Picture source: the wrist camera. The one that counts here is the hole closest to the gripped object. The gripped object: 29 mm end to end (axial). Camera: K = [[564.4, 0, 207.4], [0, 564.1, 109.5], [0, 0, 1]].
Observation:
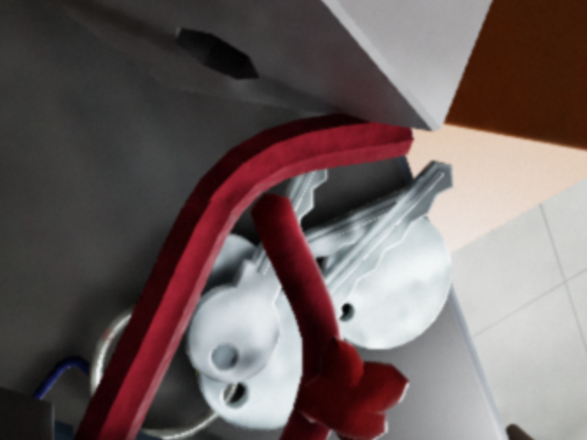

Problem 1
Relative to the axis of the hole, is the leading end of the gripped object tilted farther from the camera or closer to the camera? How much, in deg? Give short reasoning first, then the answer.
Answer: Leading end at (224, 179)
20 mm back along its center line: (135, 367)
If it were straight, that would be at (130, 371)
The difference has a component of 4.7 px farther from the camera
At about 2.52 px/mm, that's 4.7 / 2.52 = 1.9 mm
Its tail end leans asin(1.9 / 20) = 5° that way, so its leading end points closer to the camera
Final answer: Closer, 5°
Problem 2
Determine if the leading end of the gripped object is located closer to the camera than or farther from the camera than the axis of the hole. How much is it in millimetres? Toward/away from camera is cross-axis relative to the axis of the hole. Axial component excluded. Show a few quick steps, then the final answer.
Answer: Leading end at (224, 179), hole at (216, 55)
Gap along the axis ≈ 11.7 mm
Pushed straight in, it lands at (272, 80)
Its miss has a component of 2.5 px closer to the camera
Scale that way ≈ 3.01 px/mm
Offset = 2.5 / 3.01 = 0.8 mm
Final answer: Closer, 0.8 mm
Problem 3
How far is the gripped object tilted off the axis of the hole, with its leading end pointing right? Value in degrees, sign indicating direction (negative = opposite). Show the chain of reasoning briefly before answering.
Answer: Leading end at (224, 179)
20 mm back along its center line: (135, 367)
If it were straight, that would be at (130, 371)
The difference has a component of 3.6 px right
At about 10.58 px/mm, that's 3.6 / 10.58 = 0.3 mm
Its tail end leans asin(0.3 / 20) = 1° that way, so its leading end points left
Final answer: -1
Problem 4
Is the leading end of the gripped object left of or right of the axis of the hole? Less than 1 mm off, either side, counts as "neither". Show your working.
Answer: Leading end at (224, 179), hole at (216, 55)
Gap along the axis ≈ 11.7 mm
Pushed straight in, it lands at (272, 80)
Its miss has a component of 61.7 px right
Scale that way ≈ 9.37 px/mm
Offset = 61.7 / 9.37 = 6.6 mm
Final answer: Right
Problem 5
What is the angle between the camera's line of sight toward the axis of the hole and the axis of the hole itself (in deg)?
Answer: 72°
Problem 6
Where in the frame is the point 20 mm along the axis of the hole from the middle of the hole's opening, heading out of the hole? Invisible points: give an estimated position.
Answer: (127, 225)
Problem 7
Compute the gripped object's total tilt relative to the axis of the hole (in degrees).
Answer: 5°
